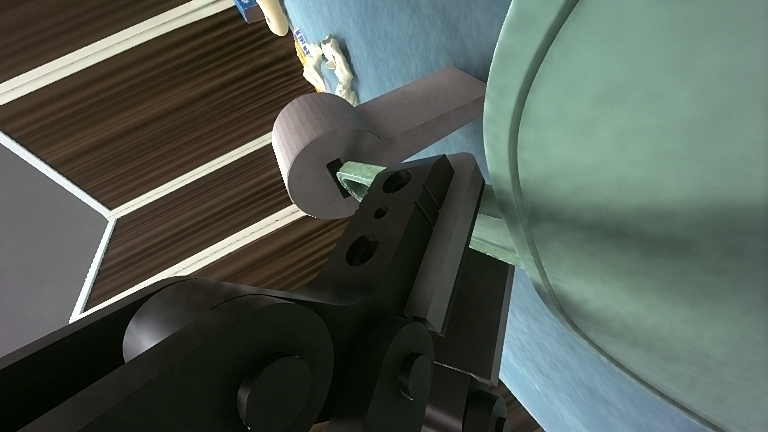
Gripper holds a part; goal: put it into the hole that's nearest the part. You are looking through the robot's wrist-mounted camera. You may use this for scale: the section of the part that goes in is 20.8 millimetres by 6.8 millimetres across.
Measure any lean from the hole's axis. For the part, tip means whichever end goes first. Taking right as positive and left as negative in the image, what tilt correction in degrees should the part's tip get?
20.0°
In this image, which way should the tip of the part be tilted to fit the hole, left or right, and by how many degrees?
Right, 20.0 degrees
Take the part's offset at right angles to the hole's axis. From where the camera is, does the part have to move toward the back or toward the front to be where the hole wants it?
back
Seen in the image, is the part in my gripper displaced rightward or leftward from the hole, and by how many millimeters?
Rightward, 1.3 mm
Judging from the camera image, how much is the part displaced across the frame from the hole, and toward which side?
1.3 mm toward the right
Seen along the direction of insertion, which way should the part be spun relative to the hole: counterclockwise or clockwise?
It should be spun clockwise.
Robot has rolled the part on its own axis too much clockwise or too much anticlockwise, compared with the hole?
anticlockwise
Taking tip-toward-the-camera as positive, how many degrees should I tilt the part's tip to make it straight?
17.6 degrees
